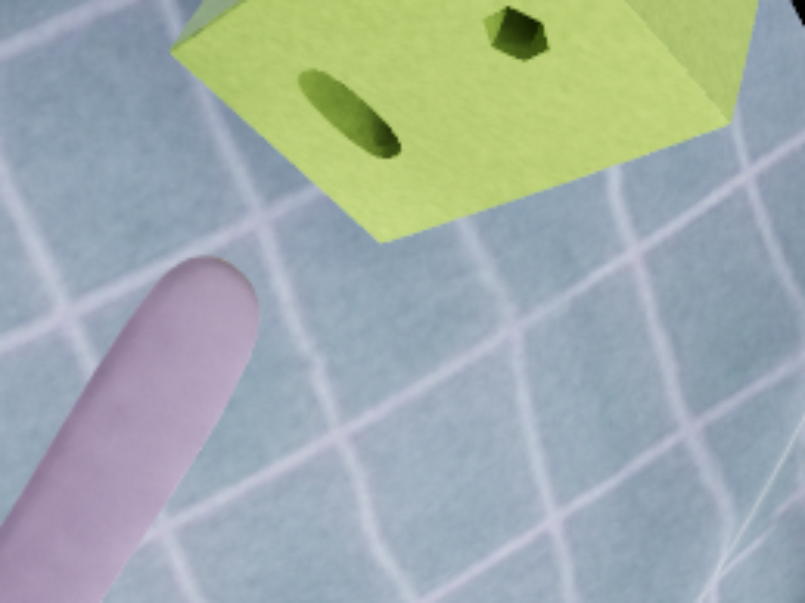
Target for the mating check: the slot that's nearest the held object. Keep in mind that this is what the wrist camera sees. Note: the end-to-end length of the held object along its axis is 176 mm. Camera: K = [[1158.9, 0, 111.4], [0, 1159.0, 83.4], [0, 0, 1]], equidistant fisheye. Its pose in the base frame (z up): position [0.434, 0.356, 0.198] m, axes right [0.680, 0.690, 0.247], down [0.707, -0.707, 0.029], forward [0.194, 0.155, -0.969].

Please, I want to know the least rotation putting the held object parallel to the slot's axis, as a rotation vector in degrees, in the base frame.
[-1, 0, 1]
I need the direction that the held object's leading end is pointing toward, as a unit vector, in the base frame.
[-0.03, 0.92, -0.38]
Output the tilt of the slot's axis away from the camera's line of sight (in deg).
54.0°
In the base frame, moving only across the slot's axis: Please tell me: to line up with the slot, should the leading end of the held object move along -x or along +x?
+x
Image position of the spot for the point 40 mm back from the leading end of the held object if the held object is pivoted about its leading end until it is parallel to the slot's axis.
(69, 535)
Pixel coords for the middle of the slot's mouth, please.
(349, 115)
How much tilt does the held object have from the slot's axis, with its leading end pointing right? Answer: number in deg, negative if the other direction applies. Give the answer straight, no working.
0.8
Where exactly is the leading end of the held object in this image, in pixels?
(234, 268)
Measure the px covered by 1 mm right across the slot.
7.1
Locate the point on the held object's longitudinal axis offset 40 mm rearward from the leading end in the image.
(65, 532)
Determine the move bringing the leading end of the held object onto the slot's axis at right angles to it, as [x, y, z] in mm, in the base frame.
[2.7, 0.7, 1.4]
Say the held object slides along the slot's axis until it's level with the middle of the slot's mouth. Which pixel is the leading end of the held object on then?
(330, 104)
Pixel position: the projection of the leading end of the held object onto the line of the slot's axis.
(256, 279)
